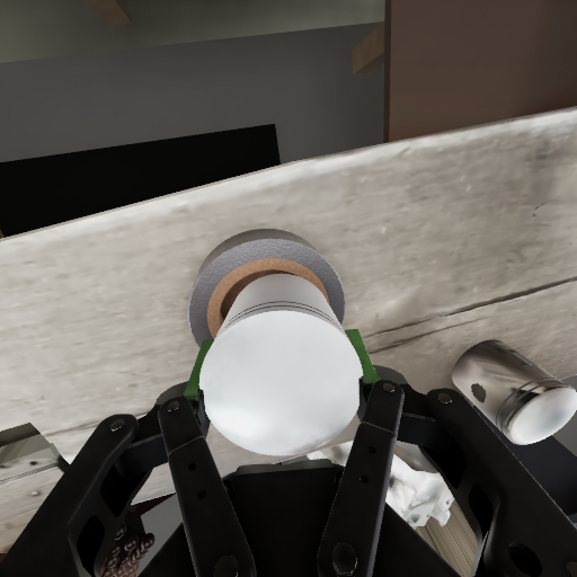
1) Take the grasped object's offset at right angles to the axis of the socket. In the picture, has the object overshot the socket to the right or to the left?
It has overshot to the right.
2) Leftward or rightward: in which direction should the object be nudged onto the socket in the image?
Leftward
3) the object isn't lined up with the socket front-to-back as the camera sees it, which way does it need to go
forward, toward the camera
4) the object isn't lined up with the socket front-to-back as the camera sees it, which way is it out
back, away from the camera
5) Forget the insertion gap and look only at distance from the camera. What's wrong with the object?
Too far from the camera.
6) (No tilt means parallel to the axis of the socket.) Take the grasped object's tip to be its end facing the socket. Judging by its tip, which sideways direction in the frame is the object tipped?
Right
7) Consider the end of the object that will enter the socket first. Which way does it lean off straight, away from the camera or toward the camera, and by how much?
Away from the camera, 12°
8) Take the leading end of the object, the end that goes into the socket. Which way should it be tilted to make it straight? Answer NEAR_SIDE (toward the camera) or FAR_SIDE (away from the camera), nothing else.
NEAR_SIDE
